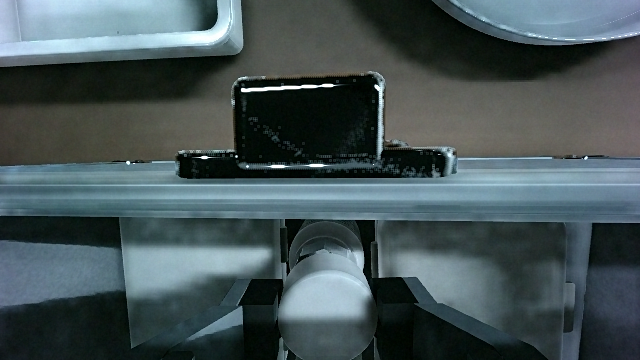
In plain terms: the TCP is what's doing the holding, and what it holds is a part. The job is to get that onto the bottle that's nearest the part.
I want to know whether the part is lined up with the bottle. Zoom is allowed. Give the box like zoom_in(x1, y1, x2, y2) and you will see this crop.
zoom_in(260, 230, 390, 360)
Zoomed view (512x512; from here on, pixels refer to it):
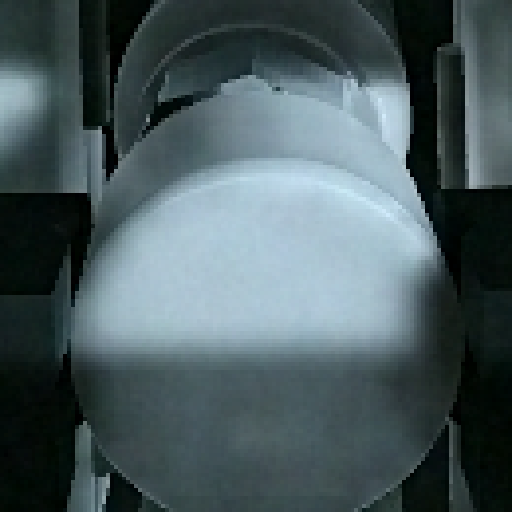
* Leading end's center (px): [260, 251]
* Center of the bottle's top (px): [245, 202]
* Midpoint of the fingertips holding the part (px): [262, 260]
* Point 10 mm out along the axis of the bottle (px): [234, 263]
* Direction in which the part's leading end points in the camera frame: [-0.01, -0.11, 0.99]
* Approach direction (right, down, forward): [0.09, -0.10, 0.99]
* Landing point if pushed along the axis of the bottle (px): [263, 224]
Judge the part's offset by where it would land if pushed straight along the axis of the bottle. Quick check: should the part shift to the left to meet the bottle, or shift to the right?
It should shift to the left.
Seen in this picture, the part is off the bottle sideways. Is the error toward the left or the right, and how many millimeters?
Toward the right, 2.0 mm
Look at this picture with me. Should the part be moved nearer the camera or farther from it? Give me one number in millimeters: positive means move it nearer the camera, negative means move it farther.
+1.7 mm
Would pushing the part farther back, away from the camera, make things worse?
Yes
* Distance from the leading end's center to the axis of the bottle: 2.6 mm
